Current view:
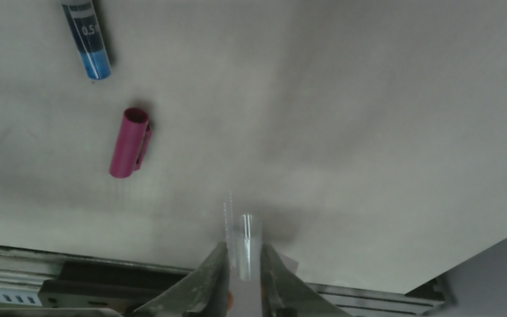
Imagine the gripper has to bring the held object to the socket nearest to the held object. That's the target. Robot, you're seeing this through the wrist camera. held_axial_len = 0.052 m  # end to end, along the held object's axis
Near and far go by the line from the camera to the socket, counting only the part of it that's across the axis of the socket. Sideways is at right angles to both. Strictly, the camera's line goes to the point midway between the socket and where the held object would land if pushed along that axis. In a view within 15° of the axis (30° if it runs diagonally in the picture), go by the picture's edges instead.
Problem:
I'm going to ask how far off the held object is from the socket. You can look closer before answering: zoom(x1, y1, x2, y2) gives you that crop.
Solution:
zoom(170, 137, 350, 317)
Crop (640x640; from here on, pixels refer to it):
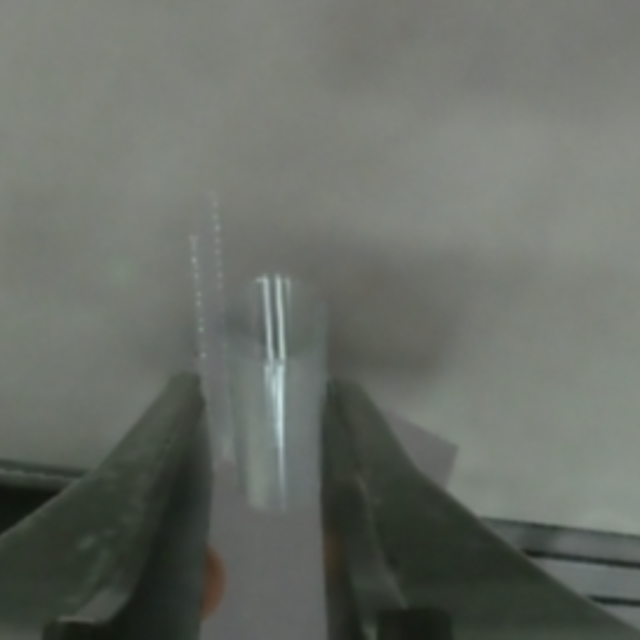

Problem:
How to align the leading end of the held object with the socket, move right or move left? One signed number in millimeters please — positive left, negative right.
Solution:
5.2

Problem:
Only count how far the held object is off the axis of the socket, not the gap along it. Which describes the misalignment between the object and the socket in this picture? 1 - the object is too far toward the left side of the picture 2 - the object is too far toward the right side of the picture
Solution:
2

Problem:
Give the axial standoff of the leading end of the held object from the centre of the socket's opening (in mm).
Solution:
53.0 mm

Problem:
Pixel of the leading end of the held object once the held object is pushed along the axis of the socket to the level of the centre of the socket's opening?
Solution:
[193, 599]

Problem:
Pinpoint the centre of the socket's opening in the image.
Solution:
[172, 573]

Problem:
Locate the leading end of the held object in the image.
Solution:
[268, 467]

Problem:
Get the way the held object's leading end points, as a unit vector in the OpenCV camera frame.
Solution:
[0.00, 0.74, 0.68]

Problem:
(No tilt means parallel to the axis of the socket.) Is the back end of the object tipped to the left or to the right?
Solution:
left

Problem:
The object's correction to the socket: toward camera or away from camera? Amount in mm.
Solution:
Away from camera, 1.7 mm.

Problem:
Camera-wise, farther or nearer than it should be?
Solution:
Nearer
